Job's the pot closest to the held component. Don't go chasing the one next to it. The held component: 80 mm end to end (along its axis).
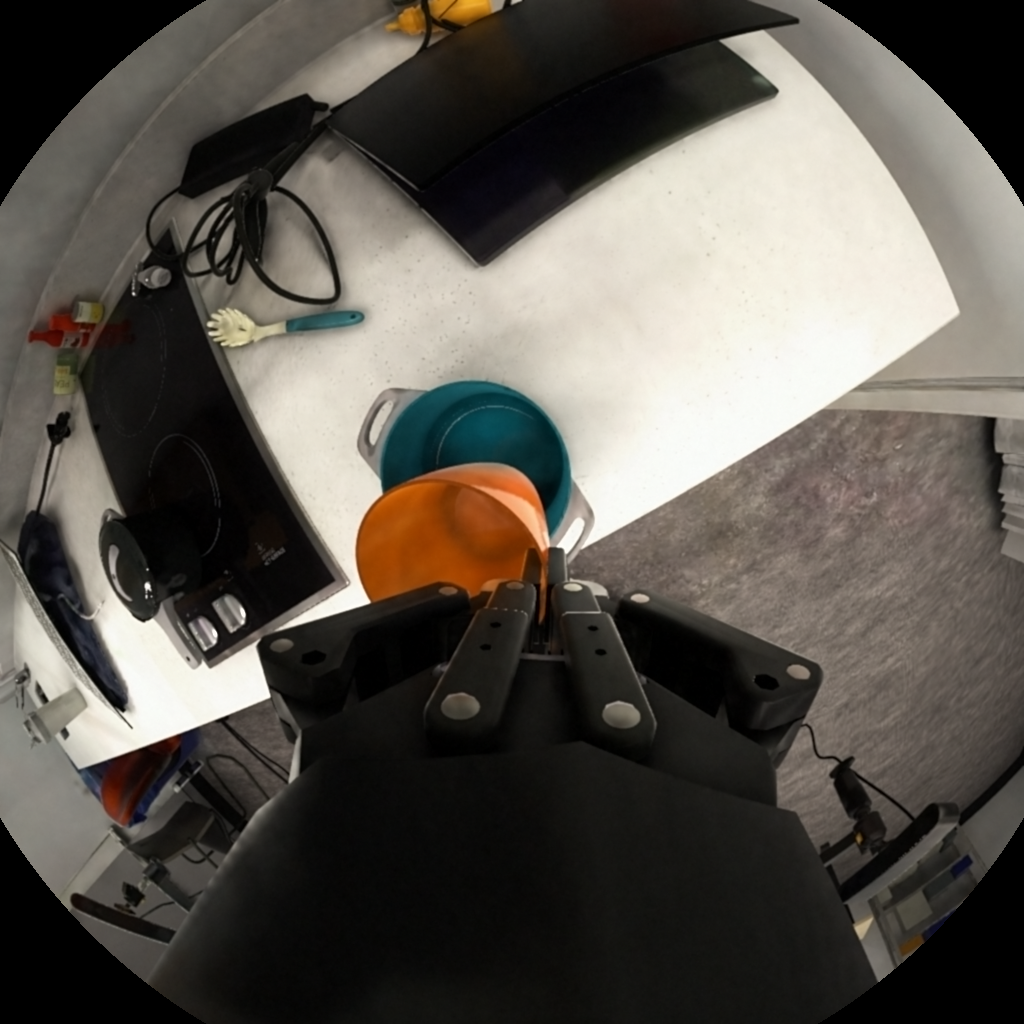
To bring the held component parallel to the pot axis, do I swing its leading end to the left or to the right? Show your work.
Leading end at (495, 506)
50 mm back along its center line: (467, 545)
If it were straight, that would be at (477, 533)
The difference has a component of 10.0 px to the left
At about 2.28 px/mm, that's 10.0 / 2.28 = 4.4 mm
Its rear end leans asin(4.4 / 50) = 5° that way, so its leading end points to the right
=> left
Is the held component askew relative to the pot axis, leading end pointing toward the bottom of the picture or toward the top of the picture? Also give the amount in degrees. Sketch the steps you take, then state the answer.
Leading end at (495, 506)
50 mm back along its center line: (467, 545)
If it were straight, that would be at (477, 533)
The difference has a component of 13.5 px toward the bottom of the picture
At about 2.22 px/mm, that's 13.5 / 2.22 = 6.1 mm
Its rear end leans asin(6.1 / 50) = 7° that way, so its leading end points toward the top of the picture
=> up, 7 degrees
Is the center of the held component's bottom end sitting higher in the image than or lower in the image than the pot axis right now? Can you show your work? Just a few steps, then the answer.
Leading end at (495, 506), pot at (470, 480)
Gap along the axis ≈ 11.0 mm
Pushed straight in, it lands at (498, 502)
Its miss has a component of 21.2 px toward the bottom of the picture
Scale that way ≈ 1.73 px/mm
Offset = 21.2 / 1.73 = 12.3 mm
=> lower
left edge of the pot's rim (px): (382, 479)
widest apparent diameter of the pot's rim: 190 px
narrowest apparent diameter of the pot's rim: 182 px
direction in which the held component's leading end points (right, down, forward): [0.21, -0.35, 0.91]
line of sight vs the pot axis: 16 degrees
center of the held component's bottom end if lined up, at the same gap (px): (466, 483)
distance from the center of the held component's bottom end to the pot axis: 20.2 mm
